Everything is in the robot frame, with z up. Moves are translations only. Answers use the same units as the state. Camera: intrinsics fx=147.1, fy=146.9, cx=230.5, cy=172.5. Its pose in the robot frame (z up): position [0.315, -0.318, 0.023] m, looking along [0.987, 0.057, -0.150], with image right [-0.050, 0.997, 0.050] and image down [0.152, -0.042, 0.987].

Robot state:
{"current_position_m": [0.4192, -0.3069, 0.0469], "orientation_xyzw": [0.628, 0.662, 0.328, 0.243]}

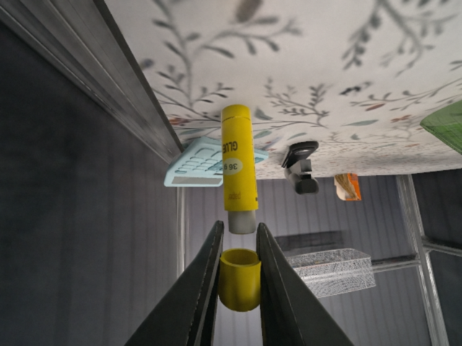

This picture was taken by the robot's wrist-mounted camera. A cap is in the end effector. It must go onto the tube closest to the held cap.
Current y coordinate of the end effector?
-0.3069 m
